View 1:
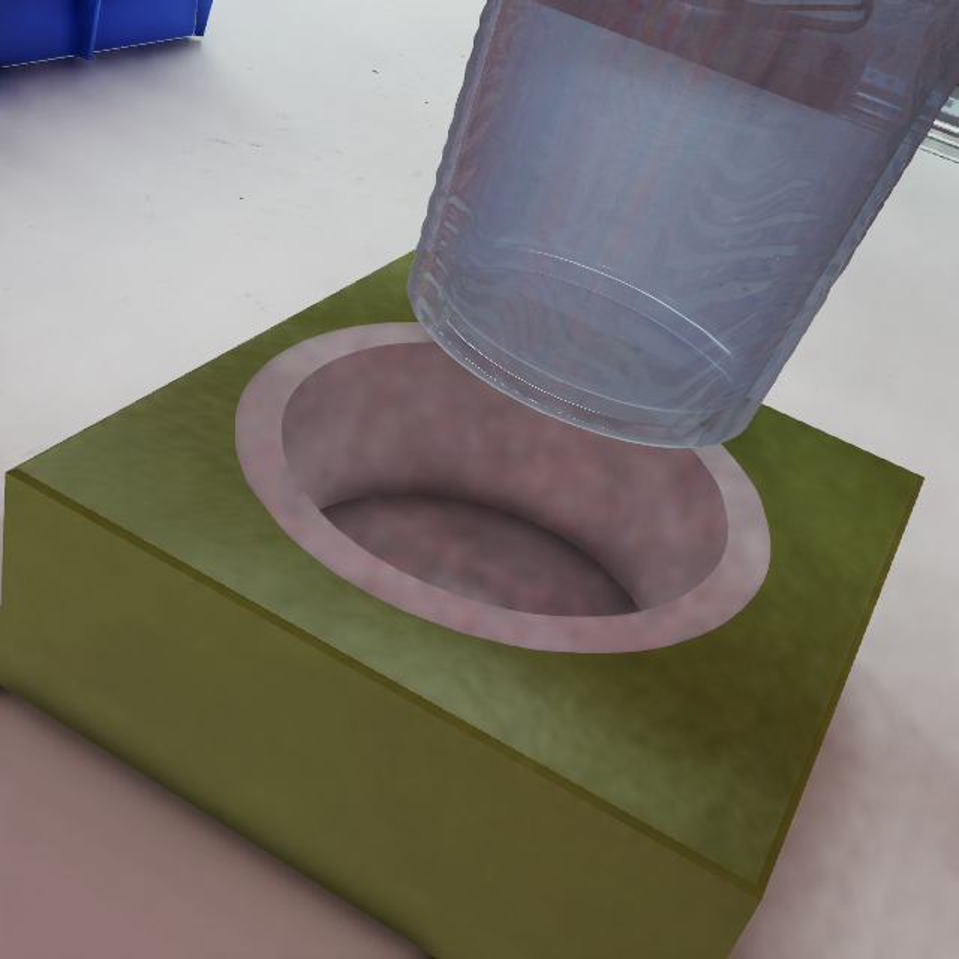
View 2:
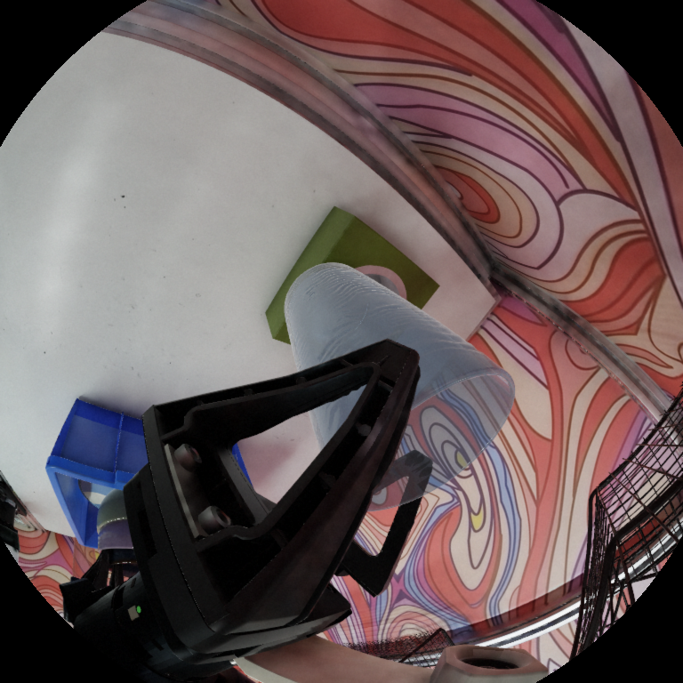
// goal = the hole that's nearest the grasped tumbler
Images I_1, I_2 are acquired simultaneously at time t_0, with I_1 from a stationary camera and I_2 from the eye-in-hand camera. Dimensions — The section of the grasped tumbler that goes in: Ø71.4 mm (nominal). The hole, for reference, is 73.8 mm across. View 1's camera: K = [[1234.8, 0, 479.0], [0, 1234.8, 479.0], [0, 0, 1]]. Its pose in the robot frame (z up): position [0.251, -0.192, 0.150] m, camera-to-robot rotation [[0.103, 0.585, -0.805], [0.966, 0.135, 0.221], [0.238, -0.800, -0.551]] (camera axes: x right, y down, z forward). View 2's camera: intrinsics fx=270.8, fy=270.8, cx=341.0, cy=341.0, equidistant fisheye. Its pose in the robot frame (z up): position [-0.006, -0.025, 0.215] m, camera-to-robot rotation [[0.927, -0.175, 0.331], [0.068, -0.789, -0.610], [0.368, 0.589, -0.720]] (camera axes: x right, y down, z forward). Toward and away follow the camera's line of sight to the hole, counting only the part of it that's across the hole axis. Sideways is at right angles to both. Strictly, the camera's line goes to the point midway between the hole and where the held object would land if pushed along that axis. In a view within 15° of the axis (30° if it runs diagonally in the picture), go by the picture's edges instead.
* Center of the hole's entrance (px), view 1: (509, 461)
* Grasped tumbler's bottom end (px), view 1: (578, 348)
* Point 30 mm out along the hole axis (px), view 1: (560, 297)
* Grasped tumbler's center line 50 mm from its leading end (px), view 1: (692, 87)
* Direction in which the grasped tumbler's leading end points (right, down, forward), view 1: [-0.33, 0.81, 0.48]
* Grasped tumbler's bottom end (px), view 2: (328, 305)
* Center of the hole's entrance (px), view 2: (362, 313)
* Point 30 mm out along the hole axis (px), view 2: (379, 334)
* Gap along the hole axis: 0.48 cm
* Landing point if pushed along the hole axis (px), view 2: (326, 302)
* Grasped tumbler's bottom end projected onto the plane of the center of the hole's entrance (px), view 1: (571, 371)
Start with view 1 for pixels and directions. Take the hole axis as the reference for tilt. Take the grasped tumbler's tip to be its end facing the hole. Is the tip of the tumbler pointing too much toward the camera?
Yes
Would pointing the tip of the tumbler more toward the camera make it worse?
Yes
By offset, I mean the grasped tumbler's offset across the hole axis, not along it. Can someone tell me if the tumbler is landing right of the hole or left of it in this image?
It's landing right of it.
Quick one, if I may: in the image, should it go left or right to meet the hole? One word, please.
left
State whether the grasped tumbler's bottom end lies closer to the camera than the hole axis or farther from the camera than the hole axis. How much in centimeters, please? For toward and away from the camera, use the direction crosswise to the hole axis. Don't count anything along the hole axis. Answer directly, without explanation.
Farther, 3.65 cm
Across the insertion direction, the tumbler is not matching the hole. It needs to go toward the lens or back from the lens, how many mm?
Toward the lens, 36.5 mm.
